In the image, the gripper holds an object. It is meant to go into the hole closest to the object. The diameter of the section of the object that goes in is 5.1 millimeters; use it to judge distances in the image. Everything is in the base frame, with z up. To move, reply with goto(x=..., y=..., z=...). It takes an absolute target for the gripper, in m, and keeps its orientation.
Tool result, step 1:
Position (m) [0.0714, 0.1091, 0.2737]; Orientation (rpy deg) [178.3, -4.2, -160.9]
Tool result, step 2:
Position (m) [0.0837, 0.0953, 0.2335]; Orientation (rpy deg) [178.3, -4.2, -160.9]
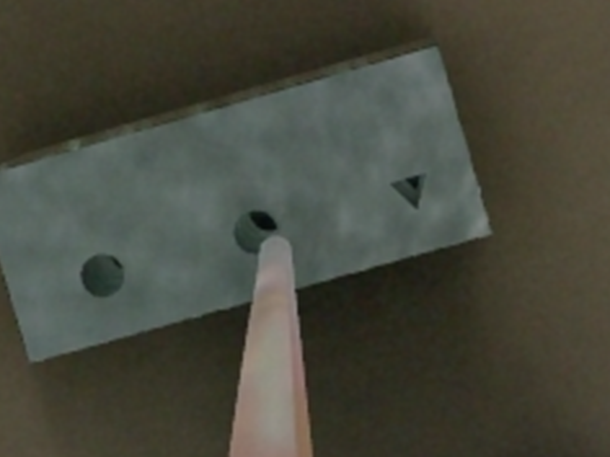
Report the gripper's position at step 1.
[0.0714, 0.1091, 0.2737]

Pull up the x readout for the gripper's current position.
0.0837
